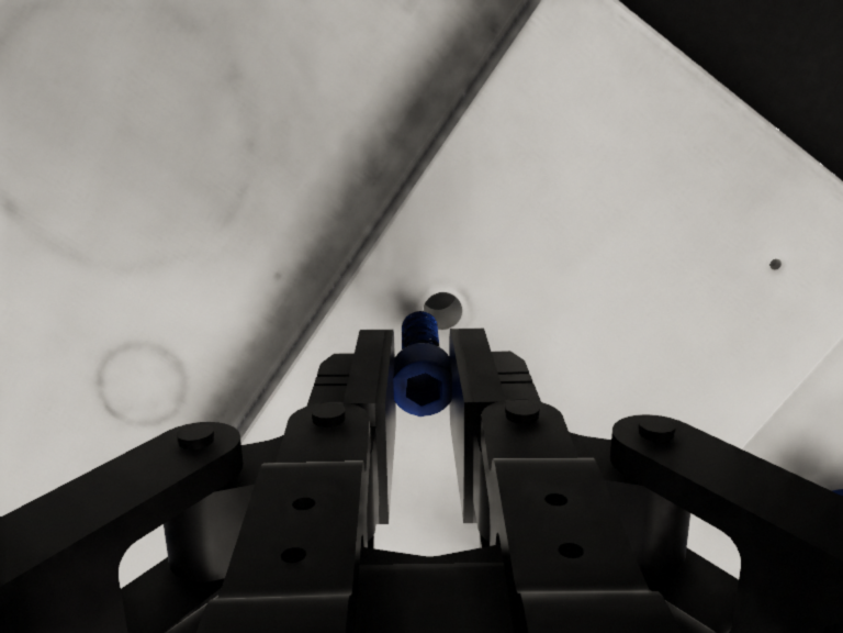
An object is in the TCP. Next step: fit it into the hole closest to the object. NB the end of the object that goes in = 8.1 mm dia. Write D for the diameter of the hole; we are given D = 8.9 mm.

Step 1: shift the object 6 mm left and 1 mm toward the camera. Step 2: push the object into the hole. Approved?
Not yet. That move goes the wrong way. Swing the object's rear end 2° right and 6° toward the camera, pivoting on its leading end. Shift the object 6 mm right and 1 mm toward the camera. Then slide it straight in.
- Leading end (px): (419, 326)
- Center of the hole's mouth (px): (442, 311)
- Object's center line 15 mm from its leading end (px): (421, 357)
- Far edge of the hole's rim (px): (445, 329)
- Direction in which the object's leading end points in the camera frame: [-0.03, -0.43, 0.90]
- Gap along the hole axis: 4 mm
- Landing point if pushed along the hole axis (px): (418, 320)
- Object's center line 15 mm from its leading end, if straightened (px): (422, 350)
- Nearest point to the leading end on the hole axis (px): (443, 316)
